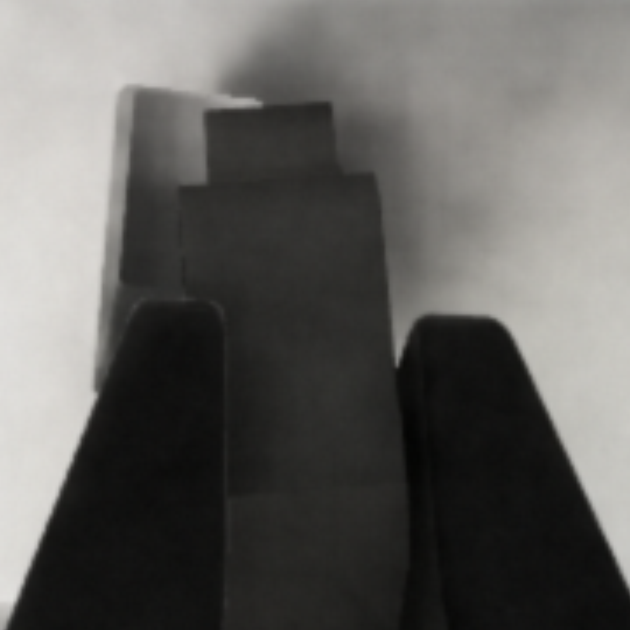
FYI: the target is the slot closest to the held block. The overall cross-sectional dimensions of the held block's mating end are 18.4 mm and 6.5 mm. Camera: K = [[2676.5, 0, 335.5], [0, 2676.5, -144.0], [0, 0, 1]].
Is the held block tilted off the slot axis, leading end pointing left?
Yes

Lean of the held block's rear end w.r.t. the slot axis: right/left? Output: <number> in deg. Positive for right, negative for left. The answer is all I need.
7

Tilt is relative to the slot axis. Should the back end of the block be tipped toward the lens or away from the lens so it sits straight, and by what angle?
Away from the lens, 2°

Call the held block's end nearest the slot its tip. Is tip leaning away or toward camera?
away

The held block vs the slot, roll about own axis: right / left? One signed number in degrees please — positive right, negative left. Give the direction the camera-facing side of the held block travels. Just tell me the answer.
-8

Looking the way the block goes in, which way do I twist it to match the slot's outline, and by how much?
Clockwise, 8°

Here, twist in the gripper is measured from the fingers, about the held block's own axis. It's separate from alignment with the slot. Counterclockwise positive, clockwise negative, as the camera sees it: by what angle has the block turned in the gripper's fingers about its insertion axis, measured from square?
9°

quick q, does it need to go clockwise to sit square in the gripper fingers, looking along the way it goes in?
yes

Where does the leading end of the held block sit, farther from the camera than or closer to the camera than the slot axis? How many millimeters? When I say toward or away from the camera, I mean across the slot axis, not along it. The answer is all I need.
Closer, 1.2 mm

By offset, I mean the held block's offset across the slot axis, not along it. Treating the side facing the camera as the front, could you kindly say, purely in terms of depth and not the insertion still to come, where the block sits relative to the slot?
In front of it

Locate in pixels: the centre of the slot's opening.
(176, 253)

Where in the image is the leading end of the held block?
(275, 259)

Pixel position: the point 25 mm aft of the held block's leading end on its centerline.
(306, 569)

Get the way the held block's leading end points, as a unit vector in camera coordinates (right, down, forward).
[-0.08, -0.41, 0.91]

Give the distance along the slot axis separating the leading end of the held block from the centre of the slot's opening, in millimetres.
1.1 mm

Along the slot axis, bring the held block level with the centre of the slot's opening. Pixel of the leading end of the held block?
(276, 248)
